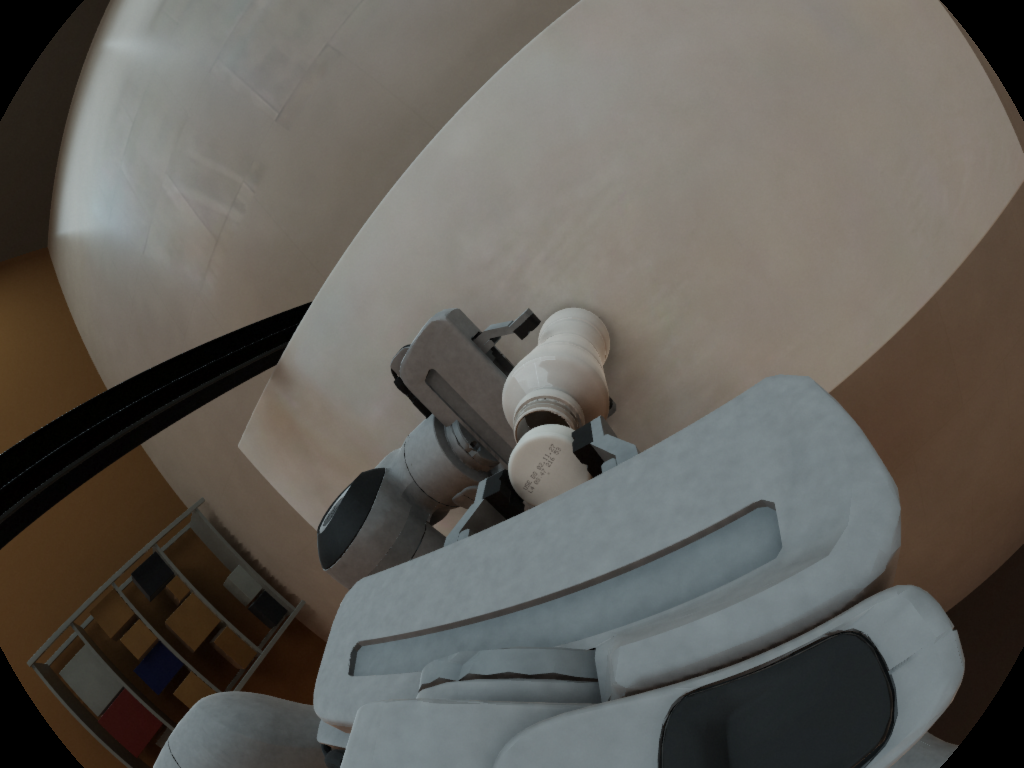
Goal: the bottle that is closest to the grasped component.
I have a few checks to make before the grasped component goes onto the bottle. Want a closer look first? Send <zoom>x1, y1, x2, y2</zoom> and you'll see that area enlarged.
<zoom>460, 340, 650, 530</zoom>
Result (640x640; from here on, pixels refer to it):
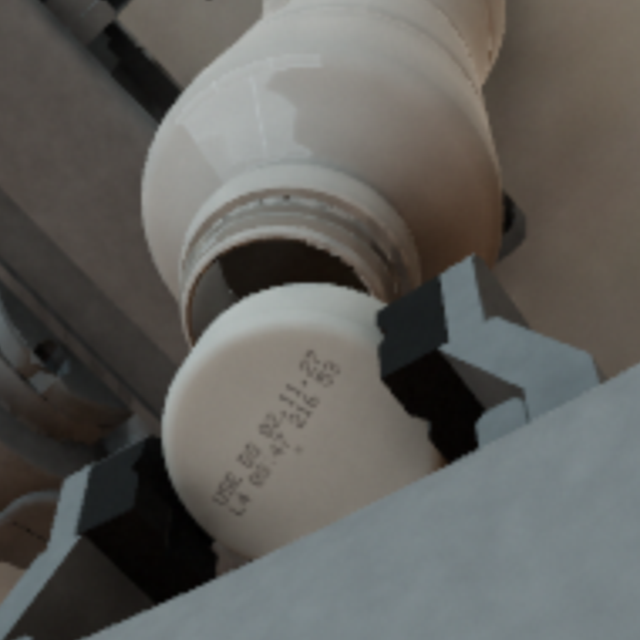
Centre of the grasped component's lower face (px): (316, 414)
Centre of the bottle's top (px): (283, 326)
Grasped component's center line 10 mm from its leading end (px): (303, 443)
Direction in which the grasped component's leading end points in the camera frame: [0.26, -0.20, 0.94]
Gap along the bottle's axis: 25 mm
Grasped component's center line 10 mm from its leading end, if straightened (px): (305, 456)
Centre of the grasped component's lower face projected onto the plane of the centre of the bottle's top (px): (339, 325)

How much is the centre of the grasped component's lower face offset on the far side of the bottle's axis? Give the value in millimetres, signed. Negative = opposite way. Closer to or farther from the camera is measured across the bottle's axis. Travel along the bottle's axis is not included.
-3

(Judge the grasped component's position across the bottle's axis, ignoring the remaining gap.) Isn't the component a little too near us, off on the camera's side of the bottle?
Yes

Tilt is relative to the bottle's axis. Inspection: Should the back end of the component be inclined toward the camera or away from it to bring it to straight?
The back end should be inclined 10.1° away from the camera.

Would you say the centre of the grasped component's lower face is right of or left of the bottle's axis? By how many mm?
Right, 8 mm

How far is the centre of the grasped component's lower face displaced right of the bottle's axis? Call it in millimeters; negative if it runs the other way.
8

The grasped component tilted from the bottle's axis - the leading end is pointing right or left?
Right

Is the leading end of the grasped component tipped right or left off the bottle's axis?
Right
